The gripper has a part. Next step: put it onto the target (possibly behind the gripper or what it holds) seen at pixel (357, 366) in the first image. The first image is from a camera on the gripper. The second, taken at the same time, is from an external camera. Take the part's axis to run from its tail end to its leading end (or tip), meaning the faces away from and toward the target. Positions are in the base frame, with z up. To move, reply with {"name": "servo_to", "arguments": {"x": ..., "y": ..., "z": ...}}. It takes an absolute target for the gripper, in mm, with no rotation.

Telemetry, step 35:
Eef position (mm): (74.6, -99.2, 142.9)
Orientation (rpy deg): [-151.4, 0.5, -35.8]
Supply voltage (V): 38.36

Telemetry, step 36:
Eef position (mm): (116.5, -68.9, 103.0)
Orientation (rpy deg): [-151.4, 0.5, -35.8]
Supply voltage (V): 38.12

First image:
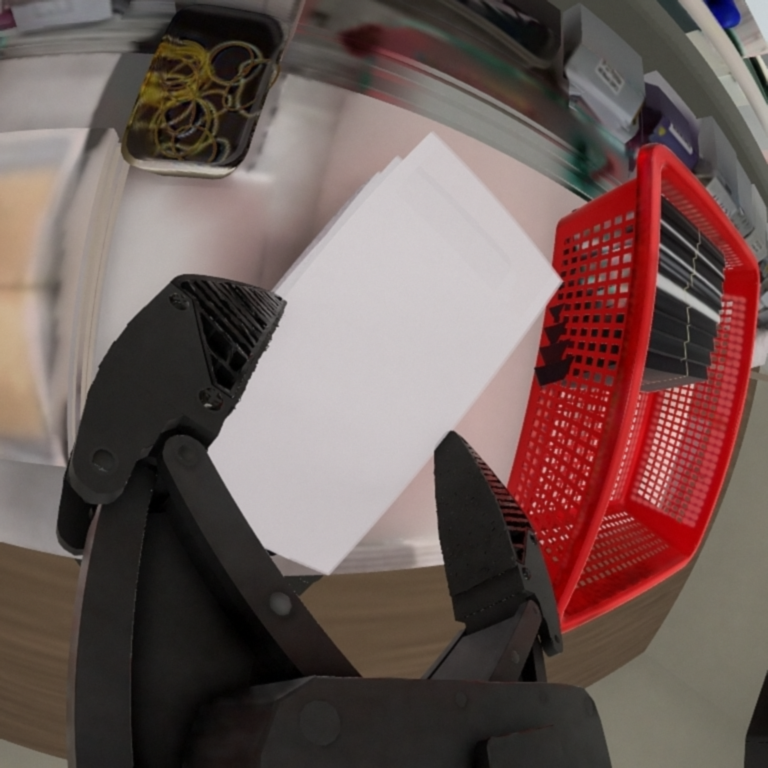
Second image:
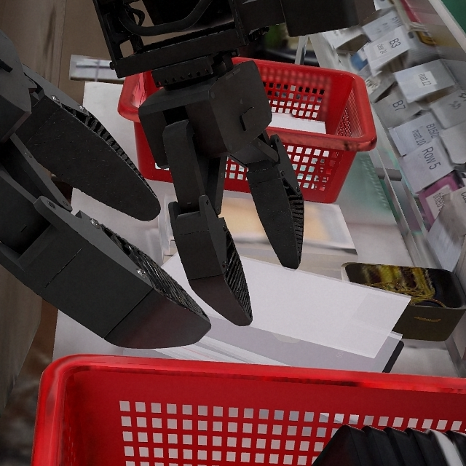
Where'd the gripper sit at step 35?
(74.6, -99.2, 142.9)
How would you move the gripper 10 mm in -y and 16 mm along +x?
{"name": "servo_to", "arguments": {"x": 132.5, "y": -78.9, "z": 103.0}}
